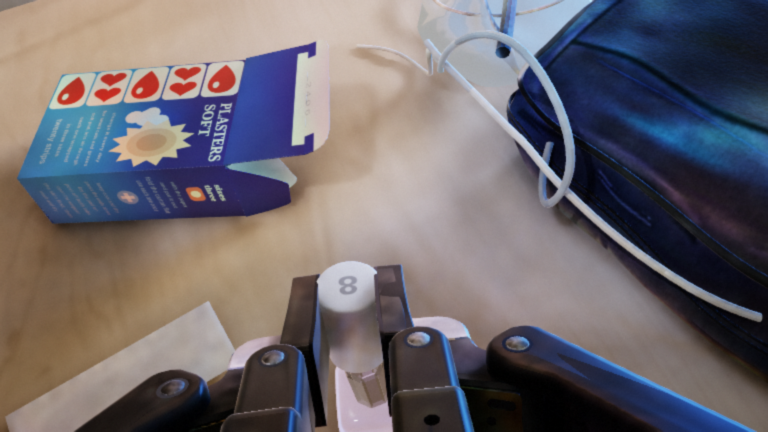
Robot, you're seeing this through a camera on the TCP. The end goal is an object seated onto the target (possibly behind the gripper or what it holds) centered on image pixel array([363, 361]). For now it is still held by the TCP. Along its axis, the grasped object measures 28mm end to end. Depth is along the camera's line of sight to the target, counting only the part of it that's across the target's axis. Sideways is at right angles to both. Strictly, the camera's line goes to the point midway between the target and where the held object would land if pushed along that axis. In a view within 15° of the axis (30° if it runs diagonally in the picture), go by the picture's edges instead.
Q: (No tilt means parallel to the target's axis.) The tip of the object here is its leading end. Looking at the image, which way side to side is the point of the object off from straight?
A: Left
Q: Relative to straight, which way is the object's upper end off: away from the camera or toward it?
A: Its upper end is off away from the camera.
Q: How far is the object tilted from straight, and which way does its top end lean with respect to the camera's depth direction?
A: 10 degrees, top end away from the camera
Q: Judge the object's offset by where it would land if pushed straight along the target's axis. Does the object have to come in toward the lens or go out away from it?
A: out
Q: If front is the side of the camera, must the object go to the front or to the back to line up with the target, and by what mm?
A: To the back, 1.7 mm.
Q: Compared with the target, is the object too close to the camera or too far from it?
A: Too close
